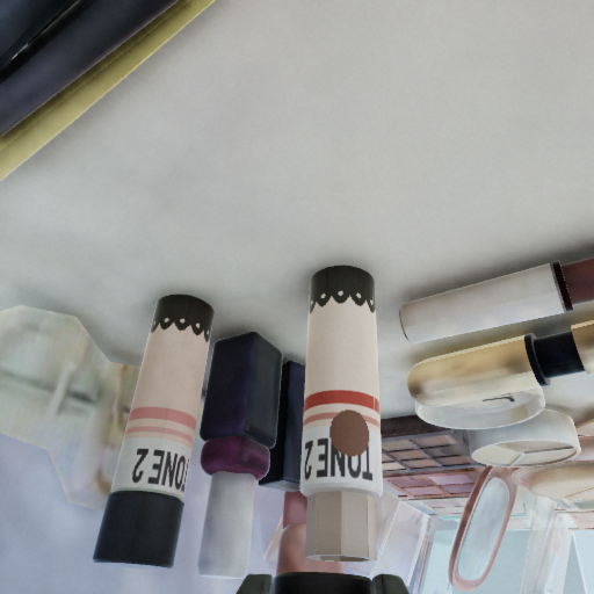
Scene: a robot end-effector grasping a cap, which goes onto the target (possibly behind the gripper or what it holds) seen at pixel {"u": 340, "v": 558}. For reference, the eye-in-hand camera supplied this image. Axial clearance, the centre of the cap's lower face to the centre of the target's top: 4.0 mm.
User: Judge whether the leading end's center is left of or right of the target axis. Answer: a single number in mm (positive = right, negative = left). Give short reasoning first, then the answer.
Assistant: Leading end at (323, 577), target at (340, 558)
Gap along the axis ≈ 4.0 mm
Pushed straight on, it lands at (323, 554)
Its miss has a component of 17.1 px left
Scale that way ≈ 4.82 px/mm
Offset = 17.1 / 4.82 = 3.5 mm
Answer: -3.5
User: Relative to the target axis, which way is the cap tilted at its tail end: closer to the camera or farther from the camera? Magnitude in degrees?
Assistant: closer, 2°
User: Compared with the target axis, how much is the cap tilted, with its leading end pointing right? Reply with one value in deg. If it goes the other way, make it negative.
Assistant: -1
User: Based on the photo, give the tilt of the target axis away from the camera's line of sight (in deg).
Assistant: 85°
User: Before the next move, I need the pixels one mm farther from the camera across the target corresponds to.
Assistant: 0.5
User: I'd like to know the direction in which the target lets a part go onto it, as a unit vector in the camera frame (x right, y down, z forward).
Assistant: [0.05, -0.84, 0.54]
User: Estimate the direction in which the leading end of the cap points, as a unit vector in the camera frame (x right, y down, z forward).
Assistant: [0.04, -0.82, 0.57]
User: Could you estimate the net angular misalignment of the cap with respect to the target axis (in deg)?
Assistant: 2°
